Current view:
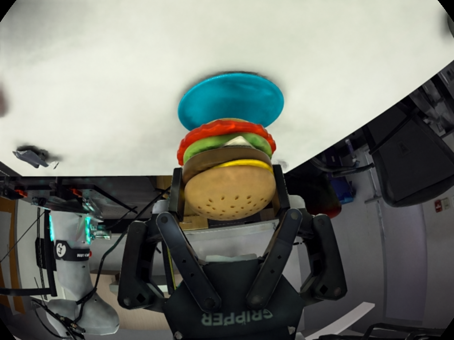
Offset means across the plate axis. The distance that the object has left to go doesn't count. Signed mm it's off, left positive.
10 mm
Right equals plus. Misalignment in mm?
-10 mm
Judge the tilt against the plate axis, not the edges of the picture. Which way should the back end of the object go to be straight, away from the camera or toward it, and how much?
Away from the camera, 9.9 degrees.
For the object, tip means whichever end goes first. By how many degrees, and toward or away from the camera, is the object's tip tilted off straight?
9.9 degrees, away from the camera.
